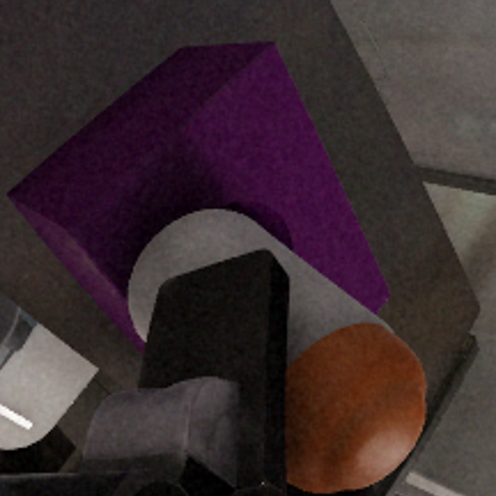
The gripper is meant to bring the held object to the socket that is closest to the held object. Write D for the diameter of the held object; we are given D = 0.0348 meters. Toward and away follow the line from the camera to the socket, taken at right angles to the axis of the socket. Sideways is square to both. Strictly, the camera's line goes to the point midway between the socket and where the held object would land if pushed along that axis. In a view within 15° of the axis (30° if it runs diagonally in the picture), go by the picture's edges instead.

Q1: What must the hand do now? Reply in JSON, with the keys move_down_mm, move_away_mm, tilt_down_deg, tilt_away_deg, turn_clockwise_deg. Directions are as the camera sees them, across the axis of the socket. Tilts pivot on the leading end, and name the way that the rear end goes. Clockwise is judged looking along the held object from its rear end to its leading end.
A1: {"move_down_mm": -5.1, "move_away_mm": 14.5, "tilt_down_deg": -12, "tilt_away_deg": 3, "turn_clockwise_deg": 0}
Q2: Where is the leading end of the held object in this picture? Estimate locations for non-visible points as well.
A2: (198, 279)
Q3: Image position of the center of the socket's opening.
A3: (240, 273)
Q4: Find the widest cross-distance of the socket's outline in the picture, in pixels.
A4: 148 px
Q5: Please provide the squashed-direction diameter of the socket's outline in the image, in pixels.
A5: 108 px
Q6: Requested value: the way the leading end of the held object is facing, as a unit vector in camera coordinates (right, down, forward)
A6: [-0.55, -0.26, 0.80]
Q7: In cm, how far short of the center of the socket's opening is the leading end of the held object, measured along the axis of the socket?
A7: 0.38 cm
